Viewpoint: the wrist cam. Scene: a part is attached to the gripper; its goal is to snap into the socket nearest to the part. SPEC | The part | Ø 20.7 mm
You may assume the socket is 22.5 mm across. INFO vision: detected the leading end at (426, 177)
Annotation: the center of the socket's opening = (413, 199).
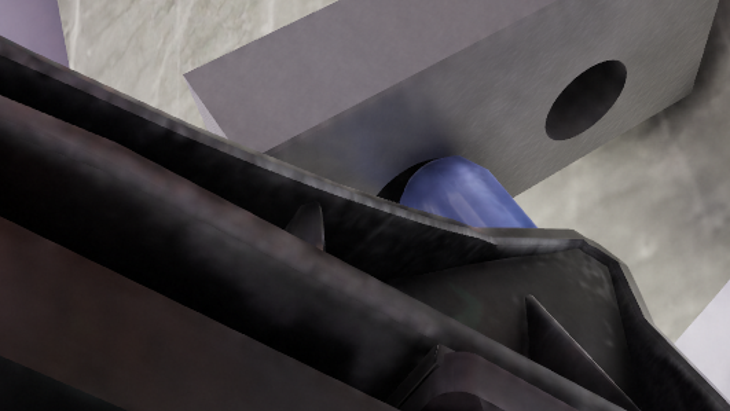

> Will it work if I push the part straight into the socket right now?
Not yet. Swing the part's rear end 5° towards the camera, pivoting on its leading end. Move the part 4.9 mm left and 4.7 mm away from the camera. Then guide it straight in.
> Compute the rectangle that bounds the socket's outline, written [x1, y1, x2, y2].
[365, 158, 459, 238]
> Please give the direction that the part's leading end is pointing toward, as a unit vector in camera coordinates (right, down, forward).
[-0.62, -0.74, 0.28]
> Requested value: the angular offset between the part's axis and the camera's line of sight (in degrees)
65°
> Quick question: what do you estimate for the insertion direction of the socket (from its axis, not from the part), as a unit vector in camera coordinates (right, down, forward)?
[-0.59, -0.73, 0.36]
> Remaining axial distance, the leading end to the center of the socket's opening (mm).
0.6 mm
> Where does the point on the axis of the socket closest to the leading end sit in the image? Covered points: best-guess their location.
(414, 201)
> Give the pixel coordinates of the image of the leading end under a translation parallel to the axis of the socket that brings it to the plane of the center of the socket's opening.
(425, 175)
